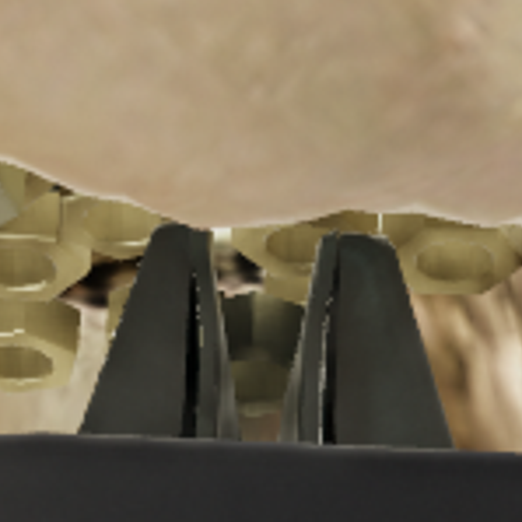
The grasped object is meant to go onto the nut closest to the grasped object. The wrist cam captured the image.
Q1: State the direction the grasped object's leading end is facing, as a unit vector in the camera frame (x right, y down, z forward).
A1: [0.05, -0.83, 0.55]

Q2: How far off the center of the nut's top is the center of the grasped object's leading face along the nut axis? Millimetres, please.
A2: 8.6 mm

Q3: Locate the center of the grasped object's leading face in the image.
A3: (253, 326)

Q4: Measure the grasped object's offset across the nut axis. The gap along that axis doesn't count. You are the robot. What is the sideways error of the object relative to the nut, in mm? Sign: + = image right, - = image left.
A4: +8.2 mm

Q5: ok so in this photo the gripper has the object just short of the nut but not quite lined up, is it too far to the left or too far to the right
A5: too far to the right

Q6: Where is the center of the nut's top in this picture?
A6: (122, 225)

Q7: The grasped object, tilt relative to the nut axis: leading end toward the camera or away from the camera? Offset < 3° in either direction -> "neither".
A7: neither

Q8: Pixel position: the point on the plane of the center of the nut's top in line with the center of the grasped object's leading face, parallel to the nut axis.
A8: (256, 203)

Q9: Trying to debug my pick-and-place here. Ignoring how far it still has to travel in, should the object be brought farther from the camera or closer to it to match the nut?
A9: Farther

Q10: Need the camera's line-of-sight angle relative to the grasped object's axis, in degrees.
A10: 60

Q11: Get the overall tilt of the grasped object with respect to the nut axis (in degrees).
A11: 0
